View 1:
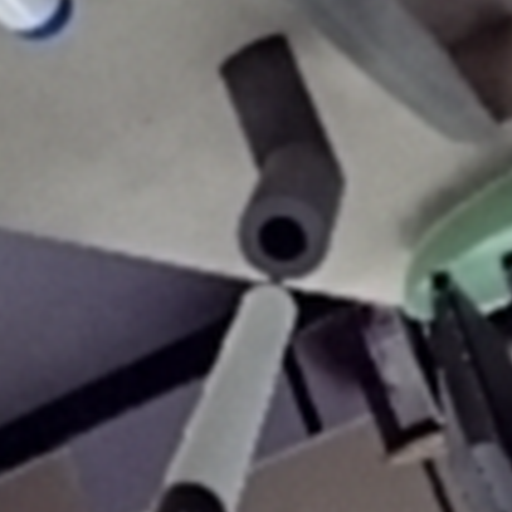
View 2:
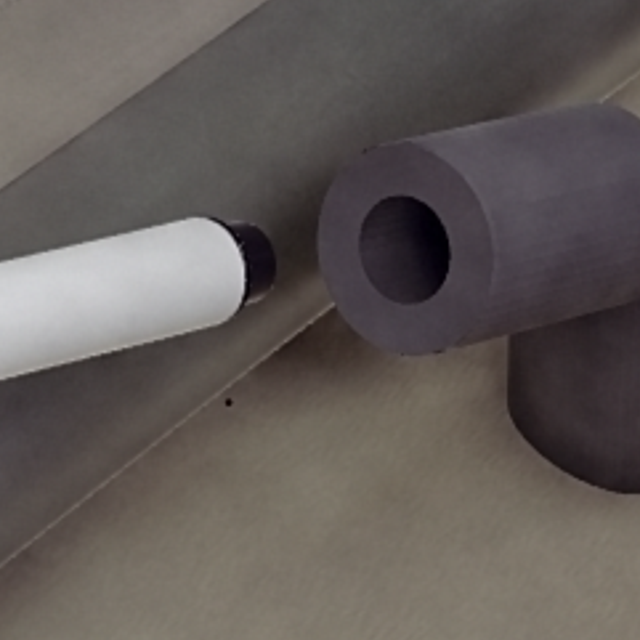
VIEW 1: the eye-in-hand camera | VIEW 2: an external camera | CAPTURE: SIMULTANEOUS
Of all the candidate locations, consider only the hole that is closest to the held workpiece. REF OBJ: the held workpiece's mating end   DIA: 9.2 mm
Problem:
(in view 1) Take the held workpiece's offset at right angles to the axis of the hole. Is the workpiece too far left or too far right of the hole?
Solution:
right
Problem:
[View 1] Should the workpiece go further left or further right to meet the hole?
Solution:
left
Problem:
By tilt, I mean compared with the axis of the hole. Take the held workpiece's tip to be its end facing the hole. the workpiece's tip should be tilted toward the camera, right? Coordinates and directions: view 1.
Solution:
yes
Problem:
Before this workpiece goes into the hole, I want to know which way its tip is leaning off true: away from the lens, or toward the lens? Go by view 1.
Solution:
Away from the lens
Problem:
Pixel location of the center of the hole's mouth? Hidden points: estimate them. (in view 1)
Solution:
(282, 239)
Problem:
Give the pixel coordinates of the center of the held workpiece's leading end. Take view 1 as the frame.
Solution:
(273, 297)
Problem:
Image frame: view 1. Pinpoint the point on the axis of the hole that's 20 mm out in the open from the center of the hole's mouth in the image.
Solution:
(265, 283)
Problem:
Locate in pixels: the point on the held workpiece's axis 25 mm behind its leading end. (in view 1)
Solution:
(251, 355)
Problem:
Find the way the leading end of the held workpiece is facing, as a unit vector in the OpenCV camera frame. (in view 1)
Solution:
[0.21, -0.14, 0.97]
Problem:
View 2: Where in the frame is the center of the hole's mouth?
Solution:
(404, 250)
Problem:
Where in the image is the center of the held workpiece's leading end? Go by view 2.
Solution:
(246, 261)
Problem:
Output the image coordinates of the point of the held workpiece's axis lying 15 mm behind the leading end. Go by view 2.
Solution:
(128, 289)
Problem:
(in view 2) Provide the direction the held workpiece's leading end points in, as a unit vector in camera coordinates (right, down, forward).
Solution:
[0.66, -0.16, 0.73]
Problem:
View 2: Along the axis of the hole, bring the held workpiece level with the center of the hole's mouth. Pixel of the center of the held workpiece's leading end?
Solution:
(402, 225)
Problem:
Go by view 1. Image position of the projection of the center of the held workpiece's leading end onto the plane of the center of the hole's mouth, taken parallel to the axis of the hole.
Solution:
(292, 244)
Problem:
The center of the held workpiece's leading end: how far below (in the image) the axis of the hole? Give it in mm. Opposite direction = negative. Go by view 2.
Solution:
-2.2
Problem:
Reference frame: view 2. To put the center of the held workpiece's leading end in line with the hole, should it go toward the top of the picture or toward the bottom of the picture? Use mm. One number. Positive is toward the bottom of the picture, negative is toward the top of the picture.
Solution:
2.2
